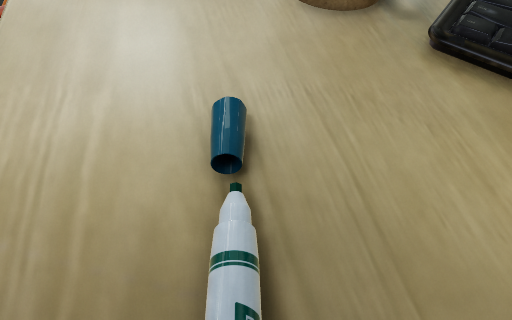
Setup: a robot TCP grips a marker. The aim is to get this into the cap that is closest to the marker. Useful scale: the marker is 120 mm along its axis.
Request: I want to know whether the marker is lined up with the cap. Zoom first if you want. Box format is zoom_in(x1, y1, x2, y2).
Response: zoom_in(160, 130, 290, 260)
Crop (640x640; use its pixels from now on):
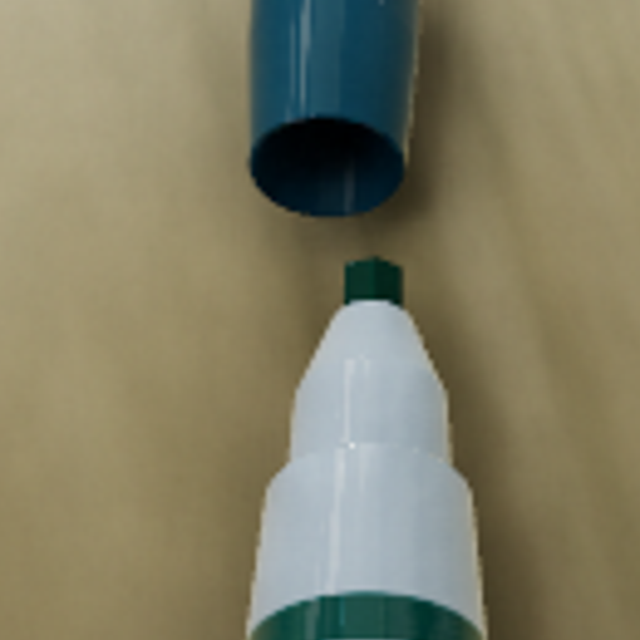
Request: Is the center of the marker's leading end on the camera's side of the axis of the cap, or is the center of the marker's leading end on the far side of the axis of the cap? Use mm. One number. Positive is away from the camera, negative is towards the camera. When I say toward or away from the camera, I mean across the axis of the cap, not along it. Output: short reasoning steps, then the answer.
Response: Leading end at (367, 259), cap at (327, 168)
Gap along the axis ≈ 10.3 mm
Pushed straight in, it lands at (370, 167)
Its miss has a component of 2.4 px towards the camera
Scale that way ≈ 7.52 px/mm
Offset = 2.4 / 7.52 = 0.3 mm
Answer: -0.3
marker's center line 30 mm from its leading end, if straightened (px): (358, 577)
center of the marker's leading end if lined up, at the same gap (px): (322, 260)
